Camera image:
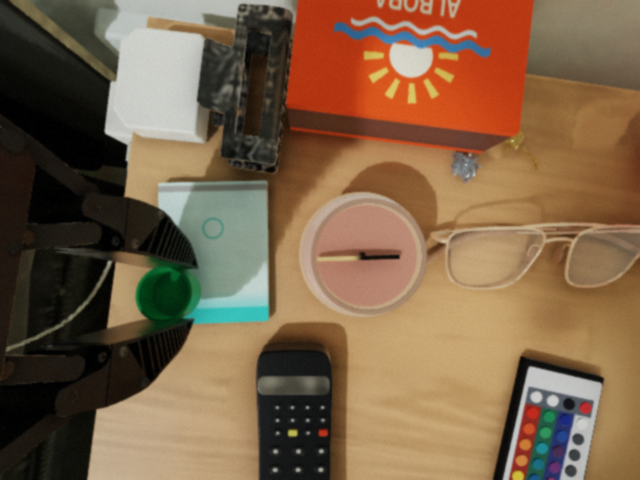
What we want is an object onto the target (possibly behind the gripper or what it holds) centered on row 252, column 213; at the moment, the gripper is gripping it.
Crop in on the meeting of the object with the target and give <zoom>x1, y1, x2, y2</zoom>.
<zoom>0, 50, 390, 440</zoom>
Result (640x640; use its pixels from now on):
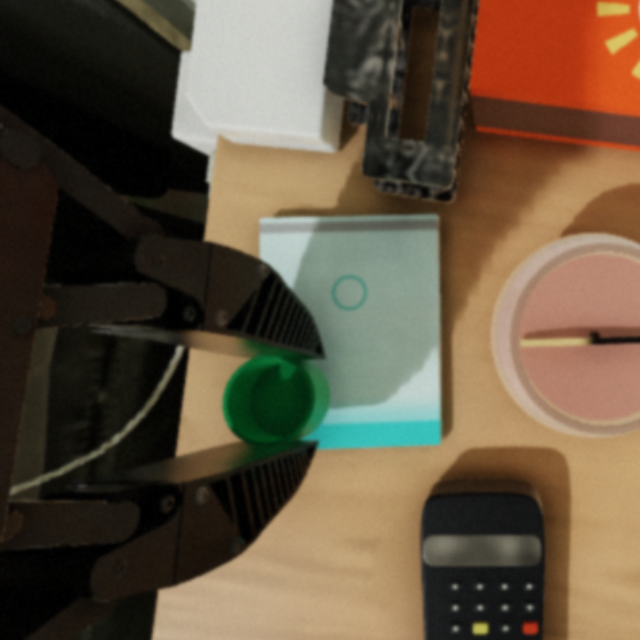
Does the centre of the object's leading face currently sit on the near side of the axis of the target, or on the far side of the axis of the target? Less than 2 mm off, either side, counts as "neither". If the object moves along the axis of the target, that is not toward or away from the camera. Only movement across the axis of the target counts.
Far side
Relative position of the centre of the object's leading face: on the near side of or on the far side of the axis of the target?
Far side
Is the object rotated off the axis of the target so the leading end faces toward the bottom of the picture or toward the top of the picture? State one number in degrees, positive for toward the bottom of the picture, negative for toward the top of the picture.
9
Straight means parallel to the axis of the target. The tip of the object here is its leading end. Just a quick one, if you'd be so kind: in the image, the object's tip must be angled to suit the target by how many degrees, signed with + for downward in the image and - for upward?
-9°
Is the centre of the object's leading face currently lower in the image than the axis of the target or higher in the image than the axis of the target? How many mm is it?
17.9 mm lower
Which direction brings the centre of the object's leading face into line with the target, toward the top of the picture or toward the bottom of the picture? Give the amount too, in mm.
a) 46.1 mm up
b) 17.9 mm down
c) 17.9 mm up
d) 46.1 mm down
c
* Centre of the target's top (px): [349, 332]
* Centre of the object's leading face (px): [289, 398]
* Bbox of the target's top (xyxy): [258, 213, 440, 451]
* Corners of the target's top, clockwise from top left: [258, 215], [437, 213], [440, 447], [261, 451]
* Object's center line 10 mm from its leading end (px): [276, 399]
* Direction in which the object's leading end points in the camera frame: [-0.02, 0.16, 0.99]
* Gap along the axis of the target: 10.1 mm
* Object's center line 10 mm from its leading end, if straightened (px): [276, 404]
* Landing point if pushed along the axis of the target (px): [301, 394]
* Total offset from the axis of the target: 30.0 mm
